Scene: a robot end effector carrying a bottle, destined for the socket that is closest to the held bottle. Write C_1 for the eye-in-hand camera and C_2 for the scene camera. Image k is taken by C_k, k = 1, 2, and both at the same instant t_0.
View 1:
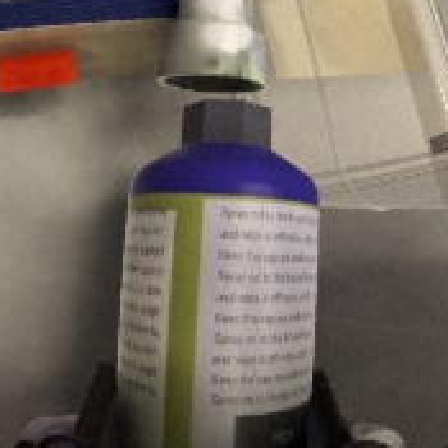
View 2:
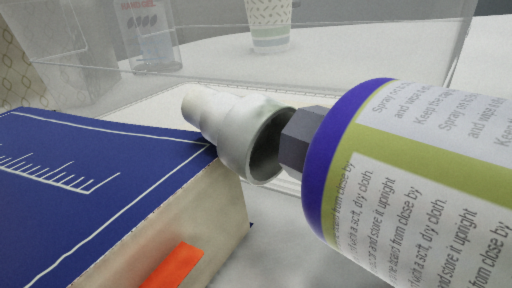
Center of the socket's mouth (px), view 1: (210, 84)
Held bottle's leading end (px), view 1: (228, 112)
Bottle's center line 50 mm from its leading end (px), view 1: (219, 294)
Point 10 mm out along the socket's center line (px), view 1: (207, 118)
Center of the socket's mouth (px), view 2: (275, 147)
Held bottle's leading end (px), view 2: (303, 140)
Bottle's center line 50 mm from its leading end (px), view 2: (469, 204)
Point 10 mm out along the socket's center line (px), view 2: (298, 160)
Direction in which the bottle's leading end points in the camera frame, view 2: [-0.68, -0.31, 0.67]
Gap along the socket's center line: 8 mm
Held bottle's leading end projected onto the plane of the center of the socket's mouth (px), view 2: (284, 131)
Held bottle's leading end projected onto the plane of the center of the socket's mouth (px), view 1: (230, 84)

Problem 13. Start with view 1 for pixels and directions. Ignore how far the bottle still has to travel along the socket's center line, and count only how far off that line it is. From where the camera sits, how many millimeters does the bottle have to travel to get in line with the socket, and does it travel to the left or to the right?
6 mm, to the left

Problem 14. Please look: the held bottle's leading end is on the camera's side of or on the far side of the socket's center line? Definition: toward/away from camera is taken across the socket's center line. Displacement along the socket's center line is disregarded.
Camera's side

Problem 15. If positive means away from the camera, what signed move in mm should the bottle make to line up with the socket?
+3 mm

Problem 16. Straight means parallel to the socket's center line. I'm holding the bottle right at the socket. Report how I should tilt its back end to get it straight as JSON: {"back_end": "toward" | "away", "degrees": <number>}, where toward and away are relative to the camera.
{"back_end": "away", "degrees": 10}

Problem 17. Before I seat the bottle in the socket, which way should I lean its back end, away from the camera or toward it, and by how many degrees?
Away from the camera, by 10 degrees.
